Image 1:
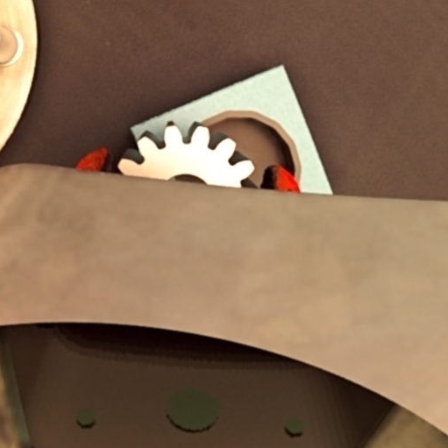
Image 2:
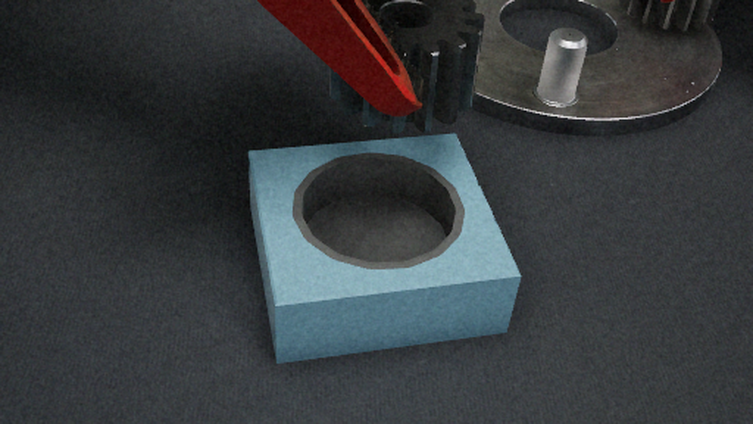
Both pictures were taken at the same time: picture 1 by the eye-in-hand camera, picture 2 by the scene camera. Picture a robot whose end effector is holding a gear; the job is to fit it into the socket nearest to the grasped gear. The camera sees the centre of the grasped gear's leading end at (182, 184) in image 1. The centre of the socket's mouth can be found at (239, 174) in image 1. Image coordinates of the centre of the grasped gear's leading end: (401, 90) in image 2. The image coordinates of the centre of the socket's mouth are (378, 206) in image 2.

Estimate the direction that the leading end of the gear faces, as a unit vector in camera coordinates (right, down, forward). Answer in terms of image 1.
[-0.09, -0.03, 1.00]

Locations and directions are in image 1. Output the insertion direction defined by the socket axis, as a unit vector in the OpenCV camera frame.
[-0.10, -0.01, 1.00]

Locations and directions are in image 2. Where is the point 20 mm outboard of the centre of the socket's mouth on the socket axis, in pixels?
(383, 153)

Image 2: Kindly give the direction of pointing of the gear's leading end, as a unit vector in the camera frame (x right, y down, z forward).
[-0.05, 0.74, 0.67]

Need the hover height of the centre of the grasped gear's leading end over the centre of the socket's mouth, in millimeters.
25.5 mm

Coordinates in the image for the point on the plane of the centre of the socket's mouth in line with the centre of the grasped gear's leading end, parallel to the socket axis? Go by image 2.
(394, 158)

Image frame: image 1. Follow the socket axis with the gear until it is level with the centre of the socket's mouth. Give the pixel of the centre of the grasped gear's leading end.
(179, 173)

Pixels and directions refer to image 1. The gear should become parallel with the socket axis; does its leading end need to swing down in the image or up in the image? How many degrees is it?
down, 1°

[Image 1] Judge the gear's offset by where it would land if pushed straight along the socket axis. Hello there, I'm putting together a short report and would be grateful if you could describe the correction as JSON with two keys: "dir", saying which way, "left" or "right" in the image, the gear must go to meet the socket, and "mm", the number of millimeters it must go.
{"dir": "right", "mm": 23.3}

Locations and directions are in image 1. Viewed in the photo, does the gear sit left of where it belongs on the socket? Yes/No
Yes
